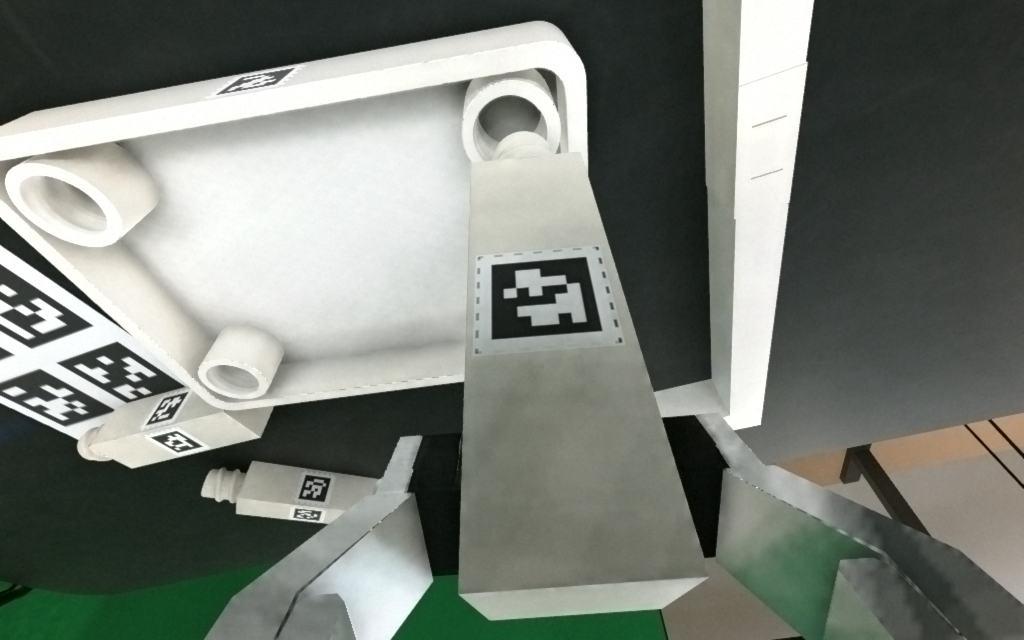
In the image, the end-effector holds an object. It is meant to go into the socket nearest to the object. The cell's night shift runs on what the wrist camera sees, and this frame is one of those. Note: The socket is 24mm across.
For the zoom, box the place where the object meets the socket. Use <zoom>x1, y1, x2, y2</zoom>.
<zoom>370, 40, 660, 330</zoom>
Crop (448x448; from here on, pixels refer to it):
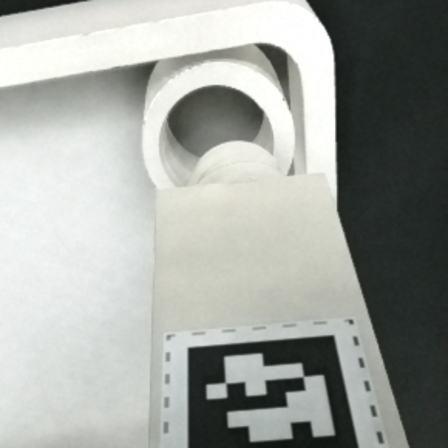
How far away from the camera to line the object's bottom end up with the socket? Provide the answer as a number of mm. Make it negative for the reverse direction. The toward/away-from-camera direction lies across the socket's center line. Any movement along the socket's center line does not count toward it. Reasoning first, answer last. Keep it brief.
Leading end at x=235, y=184, socket at x=216, y=147
Gap along the axis ≈ 2.5 mm
Pushed straight in, it lands at x=235, y=179
Its miss has a component of 34.8 px farther from the camera
Scale that way ≈ 4.61 px/mm
Offset = 34.8 / 4.61 = 7.5 mm
=> -7.5
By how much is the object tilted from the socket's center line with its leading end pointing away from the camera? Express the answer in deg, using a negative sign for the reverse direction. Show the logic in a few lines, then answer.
Leading end at x=235, y=184
50 mm back along its center line: x=255, y=336
If it were straight, that would be at x=256, y=312
The difference has a component of 24.5 px farther from the camera
At about 5.0 px/mm, that's 24.5 / 5.0 = 4.9 mm
Its tail end leans asin(4.9 / 50) = 6° that way, so its leading end points closer to the camera
=> -6
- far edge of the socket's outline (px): x=224, y=201
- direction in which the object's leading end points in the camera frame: [-0.05, -0.76, 0.65]
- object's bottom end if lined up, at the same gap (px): x=217, y=151
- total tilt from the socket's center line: 6°
